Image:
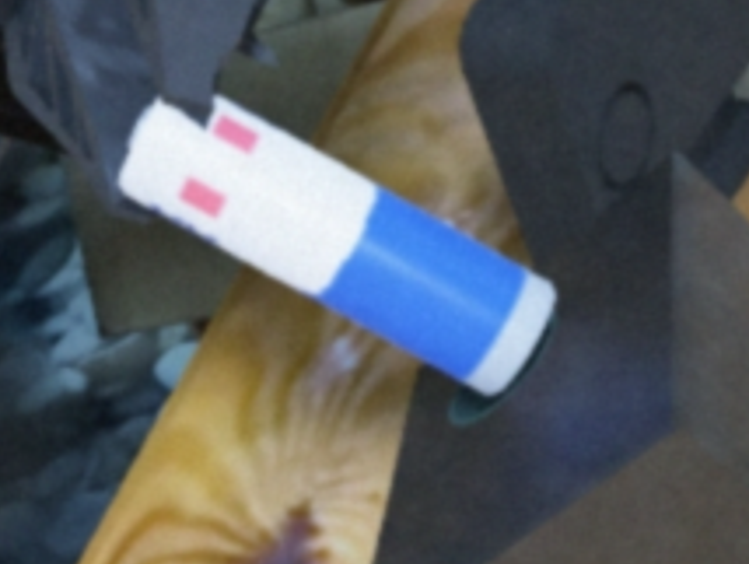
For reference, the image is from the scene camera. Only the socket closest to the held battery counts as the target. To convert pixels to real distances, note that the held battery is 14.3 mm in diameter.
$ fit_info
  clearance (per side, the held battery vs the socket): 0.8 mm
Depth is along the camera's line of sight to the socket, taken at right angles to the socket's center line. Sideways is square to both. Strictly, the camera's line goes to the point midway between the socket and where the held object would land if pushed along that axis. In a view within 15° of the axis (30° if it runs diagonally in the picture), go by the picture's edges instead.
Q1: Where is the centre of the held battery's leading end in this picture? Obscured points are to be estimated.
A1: (525, 343)
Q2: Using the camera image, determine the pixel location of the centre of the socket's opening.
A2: (501, 366)
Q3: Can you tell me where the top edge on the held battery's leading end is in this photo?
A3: (558, 287)
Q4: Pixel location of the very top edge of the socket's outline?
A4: (547, 314)
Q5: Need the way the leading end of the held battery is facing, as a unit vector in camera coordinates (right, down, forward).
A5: [0.88, 0.47, 0.09]
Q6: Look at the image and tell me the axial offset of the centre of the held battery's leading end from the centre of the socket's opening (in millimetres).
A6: 2.2 mm
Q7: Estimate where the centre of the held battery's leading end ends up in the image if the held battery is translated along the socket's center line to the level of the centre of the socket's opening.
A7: (538, 355)
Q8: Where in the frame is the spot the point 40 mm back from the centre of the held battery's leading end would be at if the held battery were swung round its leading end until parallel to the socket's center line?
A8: (259, 108)
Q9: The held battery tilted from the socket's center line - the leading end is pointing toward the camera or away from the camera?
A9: Toward
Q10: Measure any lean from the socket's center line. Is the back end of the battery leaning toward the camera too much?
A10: No
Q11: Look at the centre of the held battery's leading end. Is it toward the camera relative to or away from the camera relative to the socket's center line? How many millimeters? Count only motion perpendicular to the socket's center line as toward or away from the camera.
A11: Toward, 7.1 mm
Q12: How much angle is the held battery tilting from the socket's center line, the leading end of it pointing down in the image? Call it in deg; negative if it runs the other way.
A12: -12
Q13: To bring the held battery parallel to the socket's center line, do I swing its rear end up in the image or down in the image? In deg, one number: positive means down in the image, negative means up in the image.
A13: -12
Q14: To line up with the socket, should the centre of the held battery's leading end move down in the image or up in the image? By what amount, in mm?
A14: Down, 3.7 mm
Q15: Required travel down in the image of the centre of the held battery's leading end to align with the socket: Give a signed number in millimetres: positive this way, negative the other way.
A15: 3.7
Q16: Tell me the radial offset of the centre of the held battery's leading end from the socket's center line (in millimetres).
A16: 8.0 mm
